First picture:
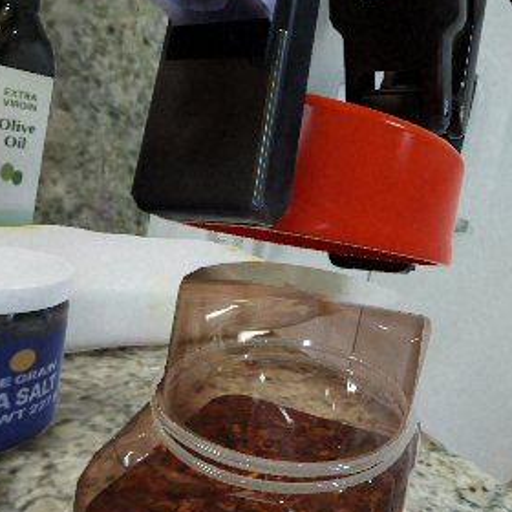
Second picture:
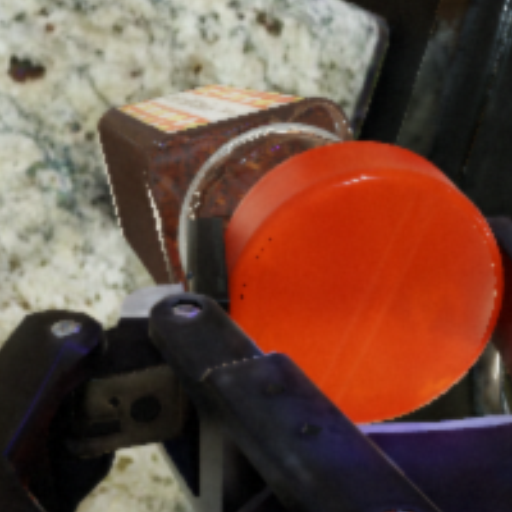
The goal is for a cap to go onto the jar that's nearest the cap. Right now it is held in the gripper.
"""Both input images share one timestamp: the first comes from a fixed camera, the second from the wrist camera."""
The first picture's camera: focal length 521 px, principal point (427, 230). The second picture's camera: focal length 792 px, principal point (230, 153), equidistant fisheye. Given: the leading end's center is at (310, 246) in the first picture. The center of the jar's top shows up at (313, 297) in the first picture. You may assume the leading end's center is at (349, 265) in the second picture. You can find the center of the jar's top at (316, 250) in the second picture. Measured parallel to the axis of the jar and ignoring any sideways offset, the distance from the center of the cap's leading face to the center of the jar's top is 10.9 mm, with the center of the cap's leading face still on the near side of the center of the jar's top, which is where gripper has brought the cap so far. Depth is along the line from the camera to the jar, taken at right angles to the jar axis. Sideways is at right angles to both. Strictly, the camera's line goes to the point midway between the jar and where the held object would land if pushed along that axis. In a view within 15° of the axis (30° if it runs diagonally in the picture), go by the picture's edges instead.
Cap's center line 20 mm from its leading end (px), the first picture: (329, 149)
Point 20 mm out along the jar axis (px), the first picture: (332, 202)
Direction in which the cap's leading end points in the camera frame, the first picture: [-0.16, 0.98, -0.12]
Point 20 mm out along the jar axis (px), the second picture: (354, 272)
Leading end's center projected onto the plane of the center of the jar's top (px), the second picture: (329, 253)
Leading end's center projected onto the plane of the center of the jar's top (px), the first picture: (300, 298)
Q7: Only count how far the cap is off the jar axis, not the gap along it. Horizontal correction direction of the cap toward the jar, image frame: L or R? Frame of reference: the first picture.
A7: R
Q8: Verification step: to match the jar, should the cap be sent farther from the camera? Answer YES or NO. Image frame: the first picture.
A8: YES
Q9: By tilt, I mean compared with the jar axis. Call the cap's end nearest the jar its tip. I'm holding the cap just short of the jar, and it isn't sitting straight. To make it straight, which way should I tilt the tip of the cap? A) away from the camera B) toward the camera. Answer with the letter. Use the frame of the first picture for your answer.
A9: A
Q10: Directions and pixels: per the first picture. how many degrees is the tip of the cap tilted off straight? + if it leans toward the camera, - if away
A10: +15°
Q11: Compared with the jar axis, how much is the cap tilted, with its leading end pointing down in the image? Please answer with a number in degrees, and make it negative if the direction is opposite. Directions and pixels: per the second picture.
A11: -14
